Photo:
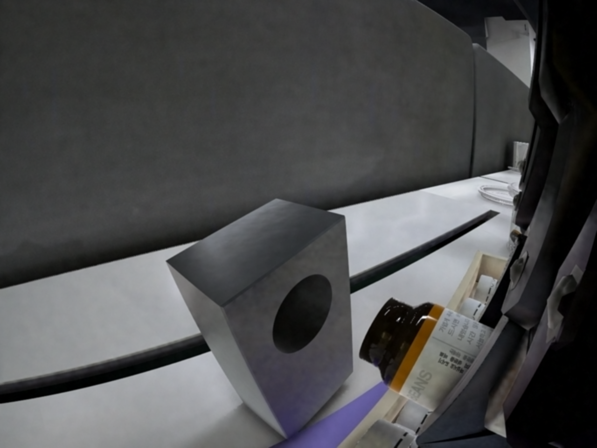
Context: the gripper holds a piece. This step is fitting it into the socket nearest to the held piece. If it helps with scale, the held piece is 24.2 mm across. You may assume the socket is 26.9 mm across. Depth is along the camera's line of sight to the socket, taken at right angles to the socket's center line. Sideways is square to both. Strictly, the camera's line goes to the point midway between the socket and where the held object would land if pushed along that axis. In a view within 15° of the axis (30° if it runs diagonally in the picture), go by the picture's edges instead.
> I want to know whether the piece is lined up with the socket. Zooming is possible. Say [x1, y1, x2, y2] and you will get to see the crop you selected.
[210, 90, 550, 430]
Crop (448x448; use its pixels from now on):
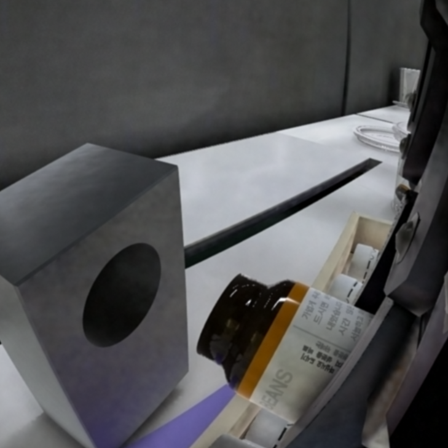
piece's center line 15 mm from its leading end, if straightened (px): (289, 343)
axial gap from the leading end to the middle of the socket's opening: 2.34 cm

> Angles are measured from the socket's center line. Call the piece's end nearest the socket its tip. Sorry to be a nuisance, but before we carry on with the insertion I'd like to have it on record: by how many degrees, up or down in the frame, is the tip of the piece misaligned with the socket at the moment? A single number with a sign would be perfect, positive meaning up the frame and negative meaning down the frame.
+3°

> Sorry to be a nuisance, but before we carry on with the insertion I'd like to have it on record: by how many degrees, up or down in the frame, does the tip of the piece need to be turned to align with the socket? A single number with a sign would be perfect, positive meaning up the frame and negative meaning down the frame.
-3°
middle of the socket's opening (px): (125, 297)

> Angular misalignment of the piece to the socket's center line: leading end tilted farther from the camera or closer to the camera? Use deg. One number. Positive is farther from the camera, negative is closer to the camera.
-6
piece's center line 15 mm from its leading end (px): (288, 347)
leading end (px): (221, 314)
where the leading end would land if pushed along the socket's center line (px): (132, 272)
